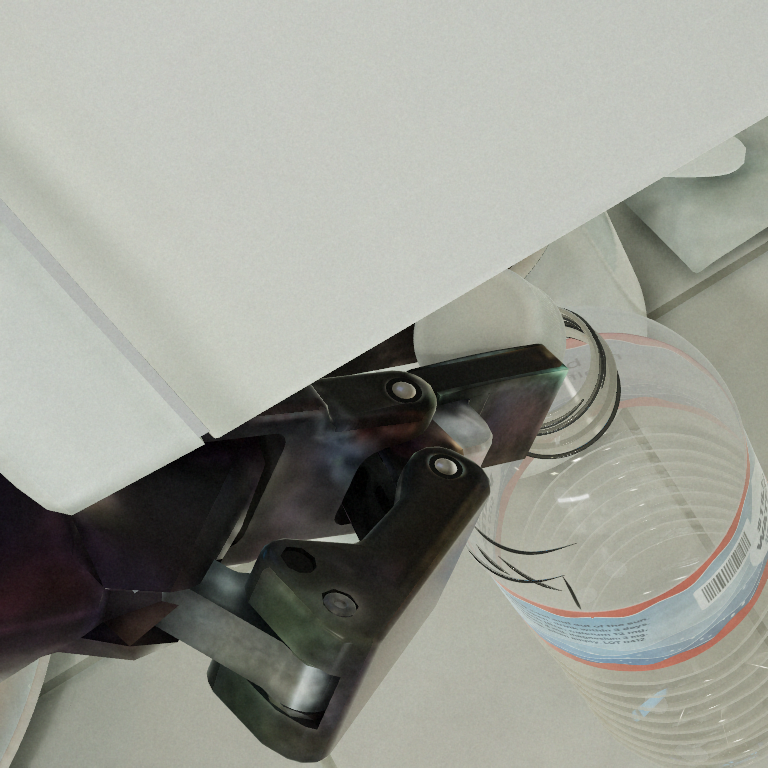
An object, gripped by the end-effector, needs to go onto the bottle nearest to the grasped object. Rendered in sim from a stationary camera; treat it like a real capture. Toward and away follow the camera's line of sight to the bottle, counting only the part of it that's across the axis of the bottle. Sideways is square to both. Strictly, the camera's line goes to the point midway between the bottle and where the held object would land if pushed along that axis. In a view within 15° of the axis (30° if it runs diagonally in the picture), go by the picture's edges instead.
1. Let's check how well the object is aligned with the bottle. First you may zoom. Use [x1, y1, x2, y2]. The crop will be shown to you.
[360, 250, 610, 500]
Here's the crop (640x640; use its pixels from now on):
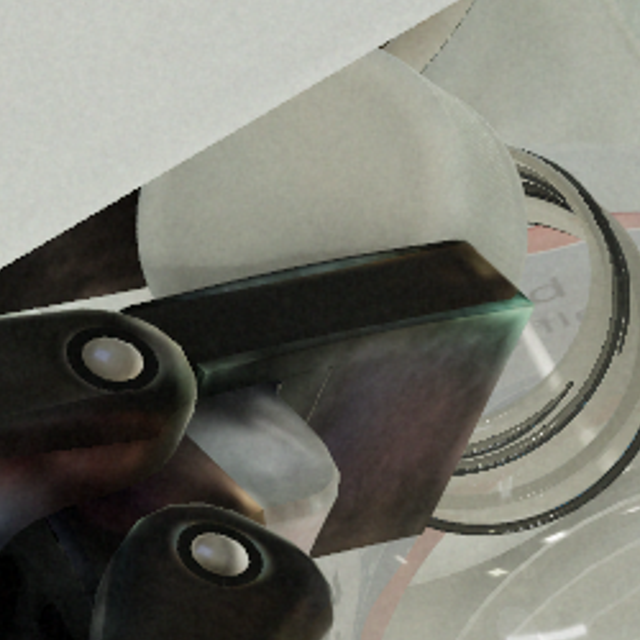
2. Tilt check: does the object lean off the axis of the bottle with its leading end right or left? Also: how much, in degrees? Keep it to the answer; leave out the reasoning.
right, 11°
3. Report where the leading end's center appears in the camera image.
(363, 251)
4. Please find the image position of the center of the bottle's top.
(444, 284)
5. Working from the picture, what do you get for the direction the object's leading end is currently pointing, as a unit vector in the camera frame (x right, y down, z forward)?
[0.42, 0.27, 0.87]
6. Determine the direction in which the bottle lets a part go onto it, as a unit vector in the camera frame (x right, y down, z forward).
[0.27, 0.38, 0.88]
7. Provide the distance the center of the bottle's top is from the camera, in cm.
54.4 cm
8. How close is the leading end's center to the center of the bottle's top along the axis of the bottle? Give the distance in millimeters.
11.1 mm
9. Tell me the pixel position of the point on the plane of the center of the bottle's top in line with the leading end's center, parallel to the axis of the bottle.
(399, 310)
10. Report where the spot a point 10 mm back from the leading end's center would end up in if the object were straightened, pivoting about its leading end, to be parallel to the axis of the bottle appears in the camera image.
(329, 196)
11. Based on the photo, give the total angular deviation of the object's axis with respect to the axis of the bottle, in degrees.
11°
